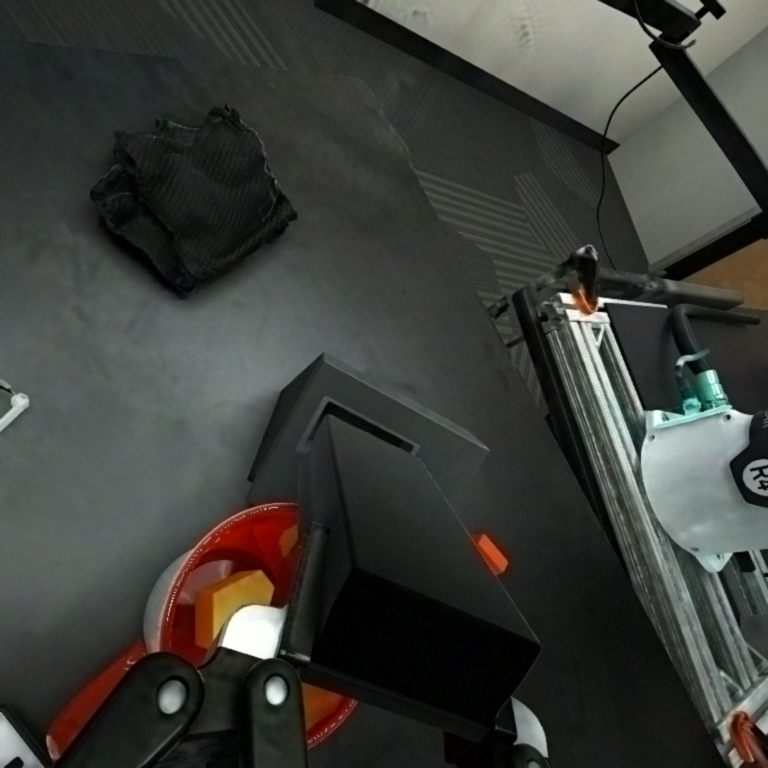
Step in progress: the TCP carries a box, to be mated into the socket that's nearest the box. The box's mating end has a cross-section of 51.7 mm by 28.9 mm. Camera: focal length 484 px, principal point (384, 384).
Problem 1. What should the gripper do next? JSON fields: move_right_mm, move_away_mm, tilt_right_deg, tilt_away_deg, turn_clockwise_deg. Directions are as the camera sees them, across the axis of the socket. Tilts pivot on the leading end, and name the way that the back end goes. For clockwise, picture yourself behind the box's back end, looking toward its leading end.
{"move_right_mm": 0.4, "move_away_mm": 0.9, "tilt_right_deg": -2, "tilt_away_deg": -3, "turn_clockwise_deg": 1}
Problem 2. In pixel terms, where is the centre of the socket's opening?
(358, 447)
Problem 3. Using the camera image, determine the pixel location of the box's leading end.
(360, 461)
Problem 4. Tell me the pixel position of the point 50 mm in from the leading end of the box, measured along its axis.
(374, 508)
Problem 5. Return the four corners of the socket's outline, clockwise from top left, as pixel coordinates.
(328, 400), (414, 446), (387, 493), (300, 449)
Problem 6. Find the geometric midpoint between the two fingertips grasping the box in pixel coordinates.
(391, 570)
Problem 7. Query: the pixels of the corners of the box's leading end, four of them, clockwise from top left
(326, 412), (420, 457), (392, 507), (298, 465)
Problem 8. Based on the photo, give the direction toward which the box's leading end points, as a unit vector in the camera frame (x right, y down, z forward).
[-0.15, -0.20, 0.97]
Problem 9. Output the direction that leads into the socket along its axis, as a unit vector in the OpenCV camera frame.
[-0.12, -0.17, 0.98]
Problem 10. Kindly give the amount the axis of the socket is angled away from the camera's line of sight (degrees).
17°
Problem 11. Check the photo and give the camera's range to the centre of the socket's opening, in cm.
26.0 cm
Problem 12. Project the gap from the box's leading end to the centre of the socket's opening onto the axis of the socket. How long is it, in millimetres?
24.7 mm
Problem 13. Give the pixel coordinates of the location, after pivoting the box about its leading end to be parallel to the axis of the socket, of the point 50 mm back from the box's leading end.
(369, 503)
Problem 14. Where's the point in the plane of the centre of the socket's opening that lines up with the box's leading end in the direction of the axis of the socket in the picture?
(357, 446)
